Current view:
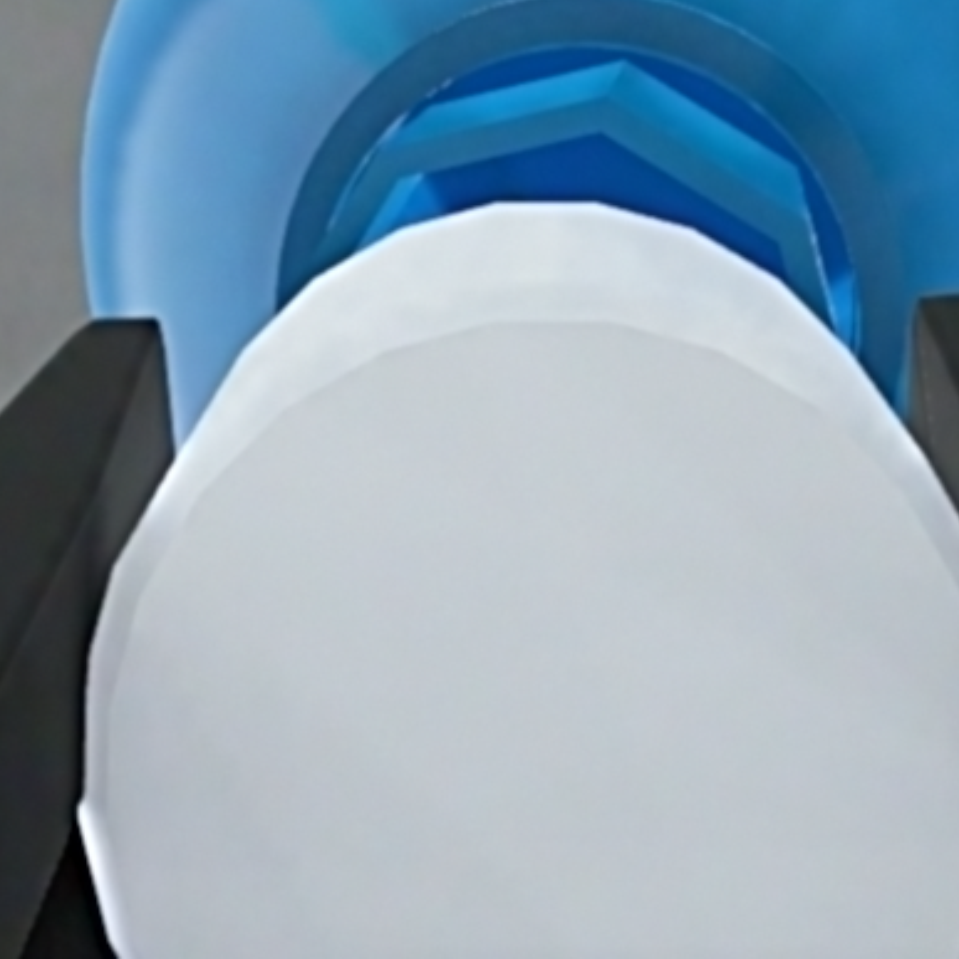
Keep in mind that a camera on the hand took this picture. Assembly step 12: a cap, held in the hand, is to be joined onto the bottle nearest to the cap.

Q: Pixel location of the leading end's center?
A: [545, 588]
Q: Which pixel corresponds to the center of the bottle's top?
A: [557, 401]
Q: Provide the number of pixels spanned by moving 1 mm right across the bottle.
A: 24.1
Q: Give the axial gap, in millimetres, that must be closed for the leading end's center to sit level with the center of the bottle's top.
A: Can't tell exactly when looking along the axis: roughly 0 to 5 mm. A side view would help.
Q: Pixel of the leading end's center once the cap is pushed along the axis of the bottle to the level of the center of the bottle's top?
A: [550, 568]
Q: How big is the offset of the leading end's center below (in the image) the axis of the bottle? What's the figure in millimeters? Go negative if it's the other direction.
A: 6.8
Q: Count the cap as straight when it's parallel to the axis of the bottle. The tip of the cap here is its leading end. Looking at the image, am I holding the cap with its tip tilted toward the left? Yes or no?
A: Yes
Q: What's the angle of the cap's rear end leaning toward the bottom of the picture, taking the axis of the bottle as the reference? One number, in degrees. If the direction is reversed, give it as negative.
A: -1
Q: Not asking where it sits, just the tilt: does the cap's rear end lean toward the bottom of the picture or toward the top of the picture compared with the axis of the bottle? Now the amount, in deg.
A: up, 1 degree
